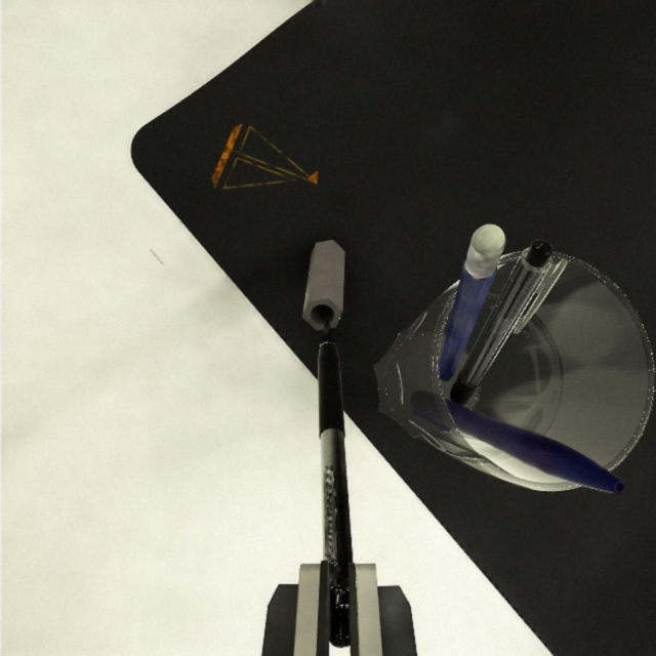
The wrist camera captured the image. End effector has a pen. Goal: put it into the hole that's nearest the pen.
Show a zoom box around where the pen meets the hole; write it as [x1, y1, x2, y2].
[280, 260, 390, 370]
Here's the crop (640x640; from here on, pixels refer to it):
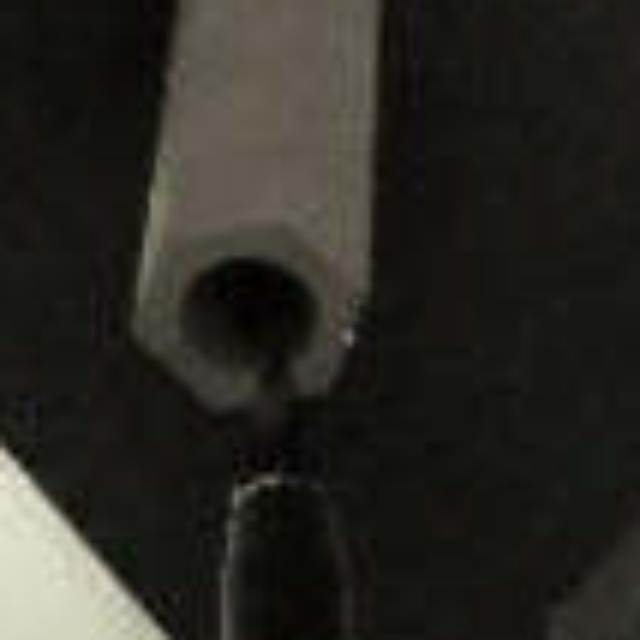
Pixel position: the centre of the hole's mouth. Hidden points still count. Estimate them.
(248, 316)
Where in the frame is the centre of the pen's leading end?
(275, 361)
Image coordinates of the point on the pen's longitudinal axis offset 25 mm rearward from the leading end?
(284, 565)
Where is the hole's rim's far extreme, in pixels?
(243, 373)
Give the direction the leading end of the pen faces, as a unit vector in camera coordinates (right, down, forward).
[-0.03, -0.56, 0.83]
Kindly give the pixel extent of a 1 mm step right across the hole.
13.3
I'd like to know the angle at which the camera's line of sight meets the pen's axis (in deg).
34 degrees
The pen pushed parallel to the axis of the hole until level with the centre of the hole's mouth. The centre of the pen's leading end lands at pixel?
(277, 325)
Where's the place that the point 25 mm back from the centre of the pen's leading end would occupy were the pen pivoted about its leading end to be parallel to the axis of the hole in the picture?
(259, 567)
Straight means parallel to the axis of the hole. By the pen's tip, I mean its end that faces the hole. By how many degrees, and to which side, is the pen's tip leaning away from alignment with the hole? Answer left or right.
4 degrees, left
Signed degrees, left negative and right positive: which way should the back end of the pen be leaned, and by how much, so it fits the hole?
-4°
